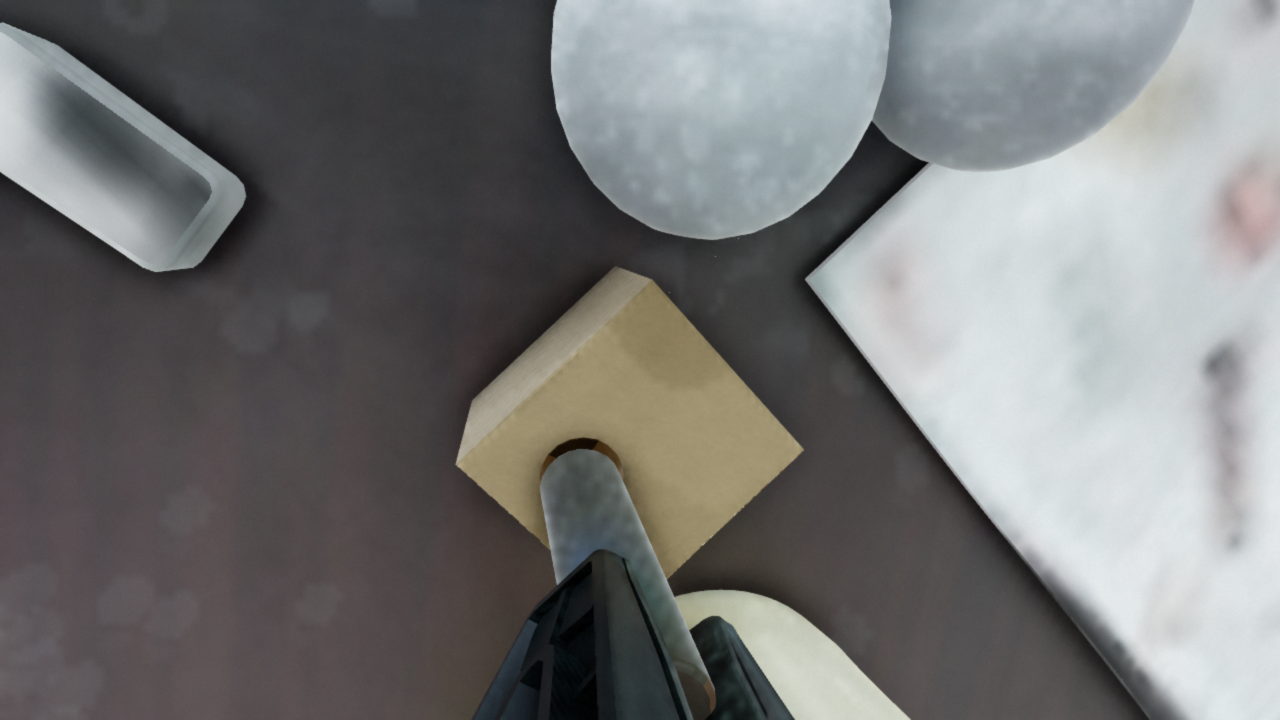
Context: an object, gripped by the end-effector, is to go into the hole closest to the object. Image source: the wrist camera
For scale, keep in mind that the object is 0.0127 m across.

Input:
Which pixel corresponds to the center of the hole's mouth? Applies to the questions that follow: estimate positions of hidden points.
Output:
(581, 478)
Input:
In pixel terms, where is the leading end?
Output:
(580, 484)
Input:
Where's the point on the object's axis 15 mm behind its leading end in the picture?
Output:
(595, 533)
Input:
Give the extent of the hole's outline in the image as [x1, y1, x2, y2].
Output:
[539, 438, 623, 517]
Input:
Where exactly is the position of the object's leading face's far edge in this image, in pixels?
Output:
(588, 518)
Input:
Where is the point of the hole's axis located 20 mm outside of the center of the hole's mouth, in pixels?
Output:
(595, 531)
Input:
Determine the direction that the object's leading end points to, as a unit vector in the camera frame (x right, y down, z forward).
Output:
[-0.22, -0.28, 0.93]
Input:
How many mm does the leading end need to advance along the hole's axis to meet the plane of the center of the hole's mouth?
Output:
3 mm
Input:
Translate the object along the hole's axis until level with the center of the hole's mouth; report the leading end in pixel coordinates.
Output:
(578, 477)
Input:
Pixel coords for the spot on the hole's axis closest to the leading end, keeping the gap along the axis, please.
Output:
(583, 484)
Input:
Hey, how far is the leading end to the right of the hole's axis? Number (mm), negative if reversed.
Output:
-1
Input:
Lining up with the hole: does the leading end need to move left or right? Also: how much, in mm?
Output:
Right, 1 mm
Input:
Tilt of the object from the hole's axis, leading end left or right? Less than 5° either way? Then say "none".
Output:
none
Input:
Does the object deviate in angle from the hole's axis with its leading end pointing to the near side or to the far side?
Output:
Near side
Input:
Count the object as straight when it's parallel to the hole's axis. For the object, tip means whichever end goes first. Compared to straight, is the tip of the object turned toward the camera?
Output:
Yes
